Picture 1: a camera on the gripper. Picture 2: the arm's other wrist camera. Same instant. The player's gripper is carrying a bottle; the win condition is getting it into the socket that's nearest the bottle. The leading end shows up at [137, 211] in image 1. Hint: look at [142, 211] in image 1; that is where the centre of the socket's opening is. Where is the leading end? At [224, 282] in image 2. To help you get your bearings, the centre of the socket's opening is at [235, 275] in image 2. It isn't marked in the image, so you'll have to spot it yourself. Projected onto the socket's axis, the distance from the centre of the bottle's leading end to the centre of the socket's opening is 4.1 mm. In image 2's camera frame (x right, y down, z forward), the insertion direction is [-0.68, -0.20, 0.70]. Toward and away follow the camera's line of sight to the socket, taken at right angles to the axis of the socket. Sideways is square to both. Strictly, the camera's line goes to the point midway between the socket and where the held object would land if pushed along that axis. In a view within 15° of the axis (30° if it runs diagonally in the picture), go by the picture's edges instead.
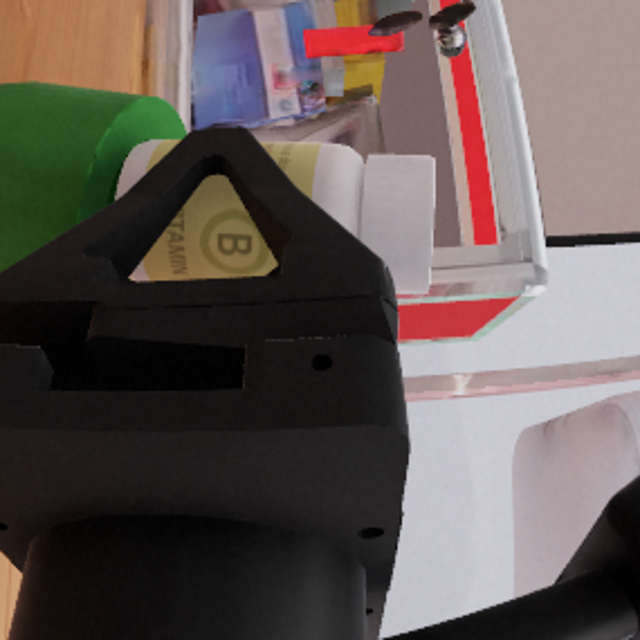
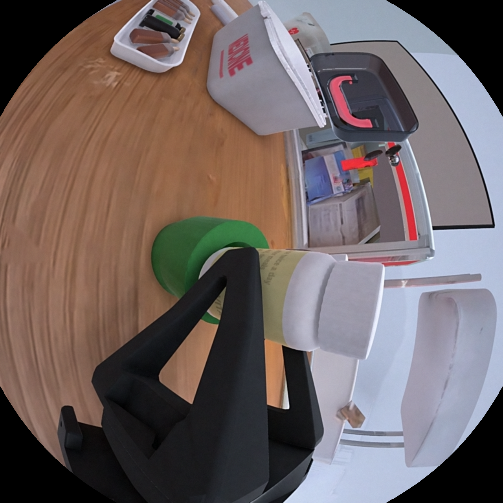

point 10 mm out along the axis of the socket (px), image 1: [174, 217]
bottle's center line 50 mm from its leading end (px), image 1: [329, 221]
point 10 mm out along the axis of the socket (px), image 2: [246, 281]
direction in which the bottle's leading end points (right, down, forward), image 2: [-0.75, -0.05, 0.66]
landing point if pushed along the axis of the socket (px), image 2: [220, 280]
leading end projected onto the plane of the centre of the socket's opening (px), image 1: [124, 208]

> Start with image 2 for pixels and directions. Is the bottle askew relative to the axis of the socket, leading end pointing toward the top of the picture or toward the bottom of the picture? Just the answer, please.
down

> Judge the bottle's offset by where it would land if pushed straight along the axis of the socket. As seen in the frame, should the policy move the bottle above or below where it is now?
Above

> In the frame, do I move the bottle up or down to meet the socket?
up

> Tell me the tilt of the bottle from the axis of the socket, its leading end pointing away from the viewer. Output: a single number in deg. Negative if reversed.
-1

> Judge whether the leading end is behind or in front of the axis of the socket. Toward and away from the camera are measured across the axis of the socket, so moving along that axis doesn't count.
in front

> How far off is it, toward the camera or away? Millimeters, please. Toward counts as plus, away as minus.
+8.5 mm
